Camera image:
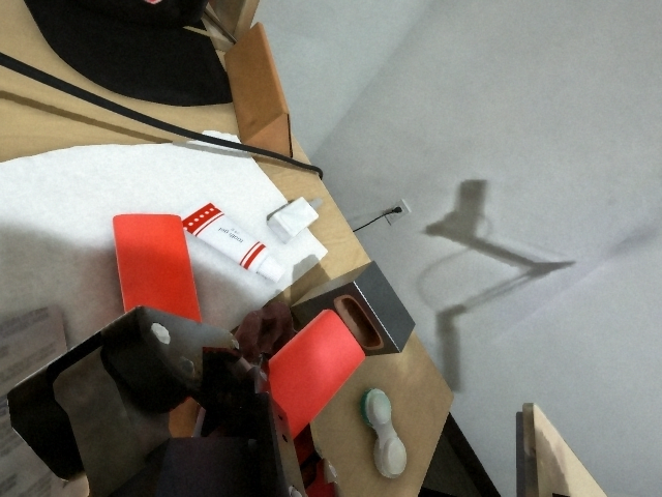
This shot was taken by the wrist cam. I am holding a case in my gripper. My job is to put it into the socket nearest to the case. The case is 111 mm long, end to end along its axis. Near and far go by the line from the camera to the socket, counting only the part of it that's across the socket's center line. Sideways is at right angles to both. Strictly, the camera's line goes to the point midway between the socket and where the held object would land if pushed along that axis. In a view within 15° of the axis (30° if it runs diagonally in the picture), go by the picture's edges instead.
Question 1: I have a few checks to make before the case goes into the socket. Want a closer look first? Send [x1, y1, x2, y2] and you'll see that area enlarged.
[220, 220, 420, 420]
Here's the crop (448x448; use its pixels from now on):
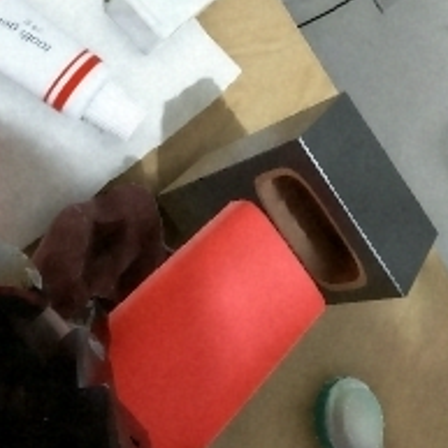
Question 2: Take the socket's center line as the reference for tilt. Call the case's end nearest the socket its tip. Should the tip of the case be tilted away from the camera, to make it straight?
Yes
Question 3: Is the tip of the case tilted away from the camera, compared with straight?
No
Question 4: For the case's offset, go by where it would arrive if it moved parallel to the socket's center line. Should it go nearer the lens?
No
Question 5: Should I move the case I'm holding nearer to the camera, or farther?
I should move it farther.
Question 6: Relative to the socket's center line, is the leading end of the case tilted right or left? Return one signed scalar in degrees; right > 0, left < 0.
5
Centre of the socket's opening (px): (308, 230)
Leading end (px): (277, 254)
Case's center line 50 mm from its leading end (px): (149, 386)
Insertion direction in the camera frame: [0.56, -0.41, 0.72]
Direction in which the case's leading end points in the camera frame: [0.69, -0.52, 0.51]
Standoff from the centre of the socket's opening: 20 mm
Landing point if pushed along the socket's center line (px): (308, 214)
